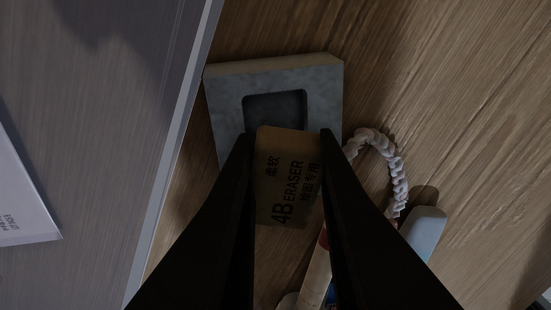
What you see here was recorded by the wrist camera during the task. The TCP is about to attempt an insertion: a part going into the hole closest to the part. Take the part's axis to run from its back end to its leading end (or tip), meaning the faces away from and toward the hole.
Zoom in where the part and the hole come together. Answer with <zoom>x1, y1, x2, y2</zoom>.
<zoom>160, 30, 400, 270</zoom>
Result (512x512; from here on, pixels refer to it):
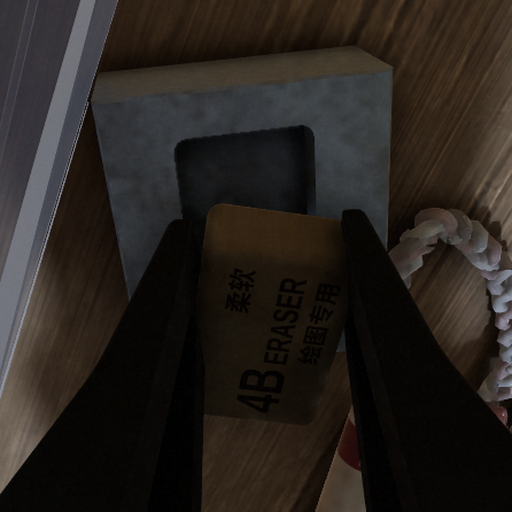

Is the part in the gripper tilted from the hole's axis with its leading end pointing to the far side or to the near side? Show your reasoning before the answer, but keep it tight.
Leading end at (265, 296)
10 mm back along its center line: (264, 333)
If it were straight, that would be at (275, 326)
The difference has a component of 4.2 px to the far side
At about 4.77 px/mm, that's 4.2 / 4.77 = 0.9 mm
Its back end leans asin(0.9 / 10) = 5° that way, so its leading end points to the near side
=> Near side

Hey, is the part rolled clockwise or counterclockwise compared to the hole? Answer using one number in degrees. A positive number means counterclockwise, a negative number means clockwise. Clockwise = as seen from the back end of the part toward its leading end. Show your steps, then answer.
Across its leading end, its midline runs from (198, 288) to (330, 305)
Matched to the hole, that would run from (198, 299) to (332, 294)
So it's rolled about 12° clockwise
=> -12

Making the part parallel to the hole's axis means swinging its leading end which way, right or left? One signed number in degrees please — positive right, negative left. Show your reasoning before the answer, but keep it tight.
Leading end at (265, 296)
10 mm back along its center line: (264, 333)
If it were straight, that would be at (275, 326)
The difference has a component of 12.0 px left
At about 5.81 px/mm, that's 12.0 / 5.81 = 2.1 mm
Its back end leans asin(2.1 / 10) = 12° that way, so its leading end points right
=> -12

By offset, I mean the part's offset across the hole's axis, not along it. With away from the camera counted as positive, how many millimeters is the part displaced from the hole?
7.6 mm

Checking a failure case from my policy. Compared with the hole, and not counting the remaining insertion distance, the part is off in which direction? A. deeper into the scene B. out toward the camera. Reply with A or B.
A

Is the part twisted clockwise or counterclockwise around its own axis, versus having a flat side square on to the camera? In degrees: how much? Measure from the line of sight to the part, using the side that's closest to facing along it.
Clockwise, 9°
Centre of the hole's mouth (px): (251, 231)
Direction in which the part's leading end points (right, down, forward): [0.02, -0.59, 0.80]
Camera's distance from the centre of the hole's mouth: 12.6 cm
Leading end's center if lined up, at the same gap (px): (262, 259)
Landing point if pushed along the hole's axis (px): (254, 266)
